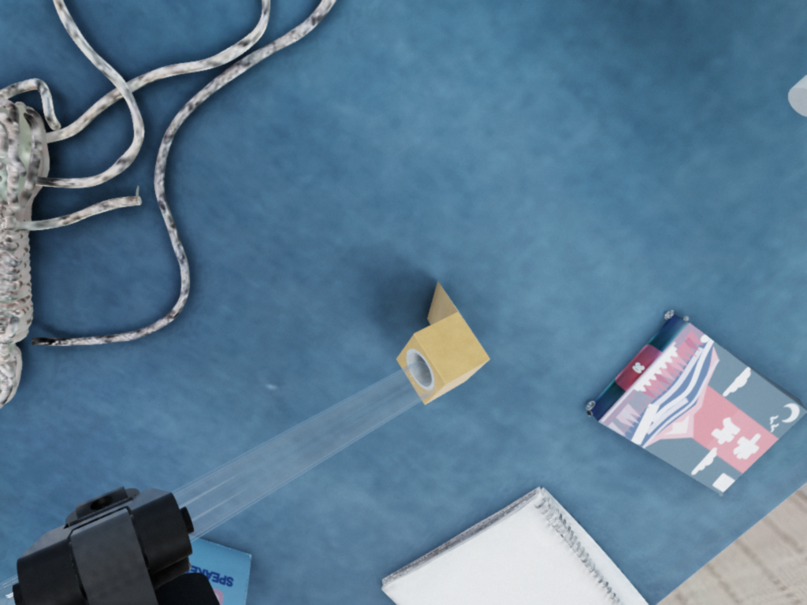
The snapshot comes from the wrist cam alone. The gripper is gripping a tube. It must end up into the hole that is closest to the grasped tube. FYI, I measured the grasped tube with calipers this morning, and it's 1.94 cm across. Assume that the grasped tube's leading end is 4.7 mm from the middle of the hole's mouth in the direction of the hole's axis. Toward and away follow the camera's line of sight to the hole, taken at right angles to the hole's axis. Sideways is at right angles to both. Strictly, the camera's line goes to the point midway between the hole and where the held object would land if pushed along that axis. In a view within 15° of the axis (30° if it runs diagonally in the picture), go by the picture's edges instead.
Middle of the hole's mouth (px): (419, 369)
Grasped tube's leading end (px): (423, 377)
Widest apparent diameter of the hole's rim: 38 px
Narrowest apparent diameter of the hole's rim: 17 px
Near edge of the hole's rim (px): (427, 365)
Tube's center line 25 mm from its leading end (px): (390, 396)
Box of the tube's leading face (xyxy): [410, 360, 437, 394]
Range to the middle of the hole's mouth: 28.8 cm
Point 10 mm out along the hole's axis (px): (405, 377)
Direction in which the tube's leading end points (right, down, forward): [0.69, -0.28, 0.66]
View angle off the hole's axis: 64 degrees
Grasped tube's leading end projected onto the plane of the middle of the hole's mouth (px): (430, 373)
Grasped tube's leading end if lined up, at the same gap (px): (413, 373)

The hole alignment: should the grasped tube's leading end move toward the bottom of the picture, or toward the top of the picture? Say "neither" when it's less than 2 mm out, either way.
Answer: Up

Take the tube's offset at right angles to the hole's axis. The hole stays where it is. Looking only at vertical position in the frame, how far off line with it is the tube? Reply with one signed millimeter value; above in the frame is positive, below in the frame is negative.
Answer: -4.9 mm

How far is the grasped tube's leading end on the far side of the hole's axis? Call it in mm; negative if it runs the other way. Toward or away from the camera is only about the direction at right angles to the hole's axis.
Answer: -9.0

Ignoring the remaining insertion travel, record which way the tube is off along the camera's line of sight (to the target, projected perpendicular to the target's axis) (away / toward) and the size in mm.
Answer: Toward, 9.0 mm

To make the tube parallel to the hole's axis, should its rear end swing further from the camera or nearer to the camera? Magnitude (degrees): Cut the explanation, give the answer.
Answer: 14 degrees further
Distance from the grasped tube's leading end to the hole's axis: 10.2 mm
